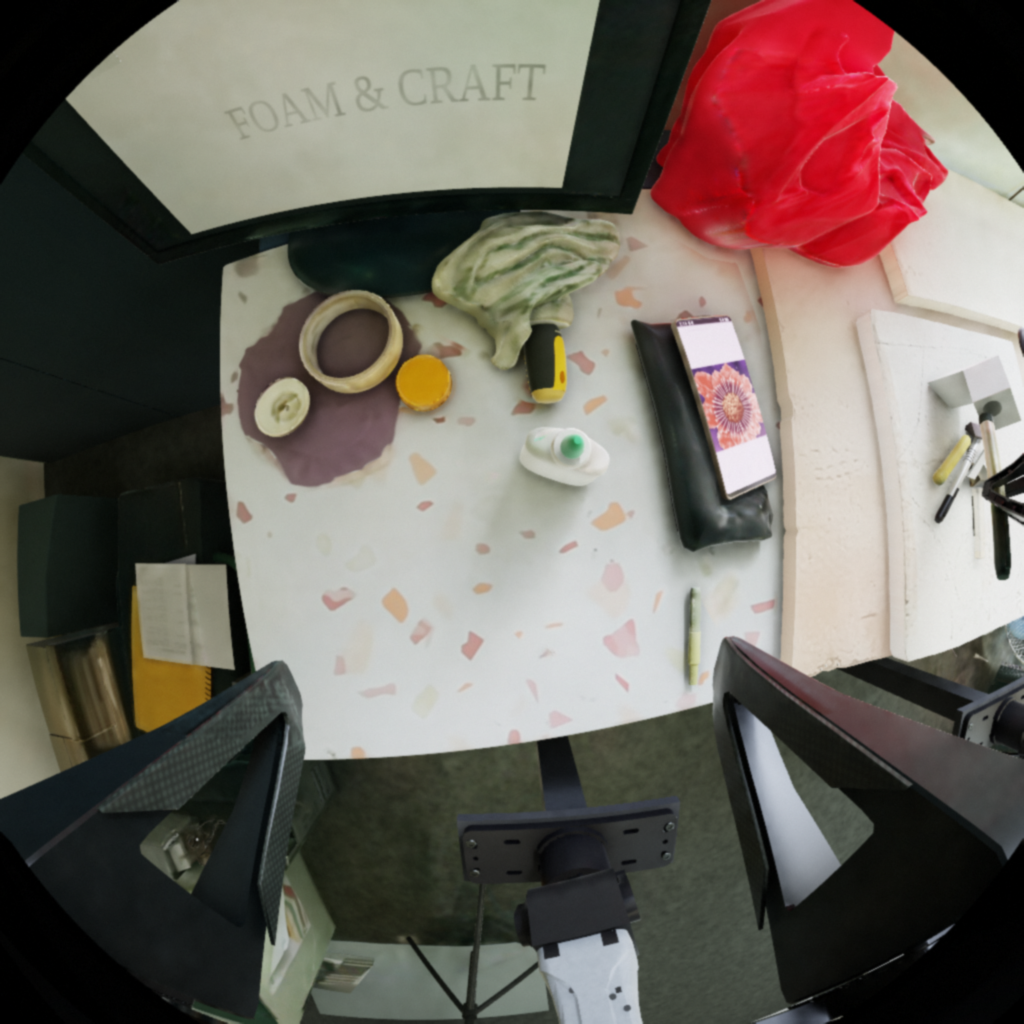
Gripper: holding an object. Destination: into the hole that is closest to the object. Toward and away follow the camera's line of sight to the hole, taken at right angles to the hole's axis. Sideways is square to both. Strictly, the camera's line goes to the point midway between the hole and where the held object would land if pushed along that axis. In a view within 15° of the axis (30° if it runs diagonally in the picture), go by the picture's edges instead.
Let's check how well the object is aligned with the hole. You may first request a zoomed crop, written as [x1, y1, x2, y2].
[924, 360, 1024, 460]
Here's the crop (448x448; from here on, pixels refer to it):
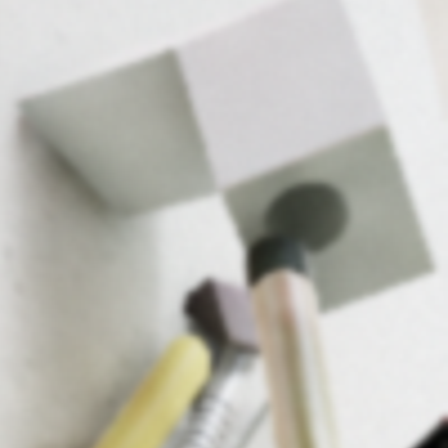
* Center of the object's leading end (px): (273, 251)
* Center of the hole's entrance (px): (306, 219)
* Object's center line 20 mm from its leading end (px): (288, 329)
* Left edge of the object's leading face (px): (244, 259)
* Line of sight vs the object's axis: 50°
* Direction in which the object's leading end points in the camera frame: [0.38, -0.86, 0.35]
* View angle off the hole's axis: 49°
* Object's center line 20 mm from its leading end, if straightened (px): (294, 328)
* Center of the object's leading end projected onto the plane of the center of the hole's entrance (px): (269, 236)
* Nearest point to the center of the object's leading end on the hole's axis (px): (310, 234)

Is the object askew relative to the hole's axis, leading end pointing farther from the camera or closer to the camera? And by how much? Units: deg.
0°

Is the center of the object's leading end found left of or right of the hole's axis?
Left

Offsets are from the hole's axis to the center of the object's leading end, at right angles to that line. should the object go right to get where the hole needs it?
yes

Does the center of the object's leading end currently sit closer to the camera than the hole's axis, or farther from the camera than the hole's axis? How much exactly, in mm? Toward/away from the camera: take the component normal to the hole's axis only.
1 mm farther
